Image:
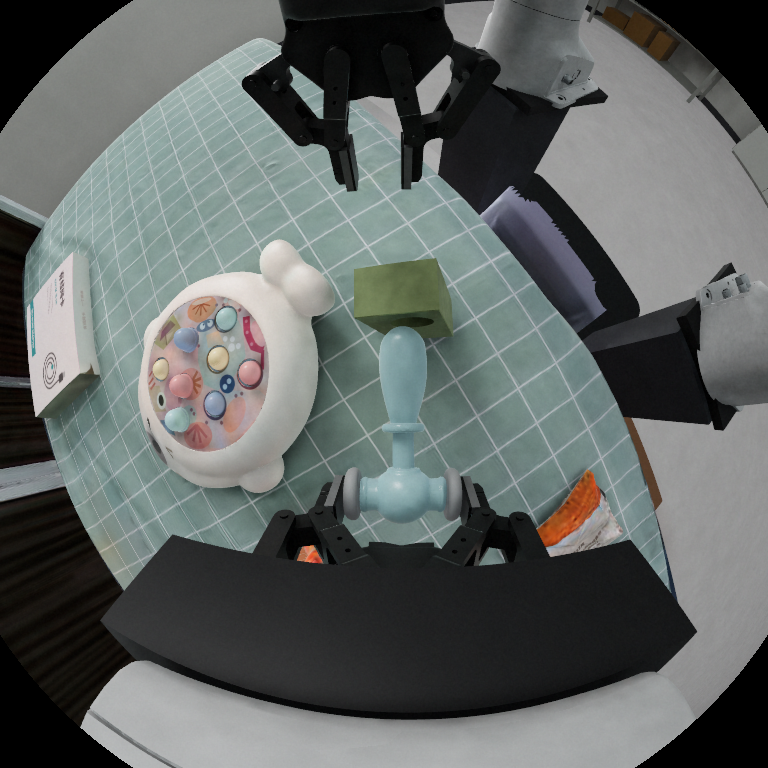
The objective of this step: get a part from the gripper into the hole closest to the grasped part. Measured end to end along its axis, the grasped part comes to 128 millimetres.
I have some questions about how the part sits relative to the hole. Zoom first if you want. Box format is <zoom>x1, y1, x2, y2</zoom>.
<zoom>330, 270, 530, 470</zoom>
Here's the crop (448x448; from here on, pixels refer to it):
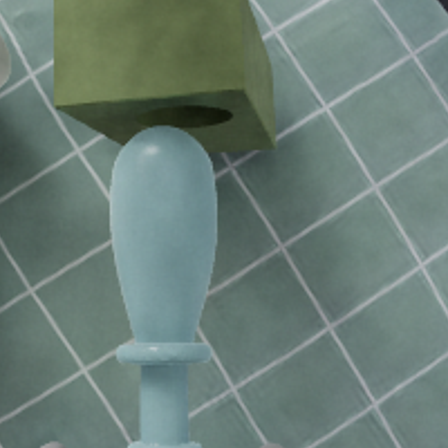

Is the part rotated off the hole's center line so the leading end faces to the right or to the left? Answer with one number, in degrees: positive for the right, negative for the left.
1

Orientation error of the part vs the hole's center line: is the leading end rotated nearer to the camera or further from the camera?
further

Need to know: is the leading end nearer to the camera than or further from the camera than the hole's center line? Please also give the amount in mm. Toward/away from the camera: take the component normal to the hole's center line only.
Can't tell exactly from this view: probably between 14.0 mm nearer and 1.0 mm nearer. A closer look or another angle would help.
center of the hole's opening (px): (183, 118)
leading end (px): (162, 128)
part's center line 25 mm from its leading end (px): (162, 210)
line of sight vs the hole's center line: 77°
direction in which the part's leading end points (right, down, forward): [0.01, -0.99, 0.14]
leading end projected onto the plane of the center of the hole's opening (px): (161, 113)
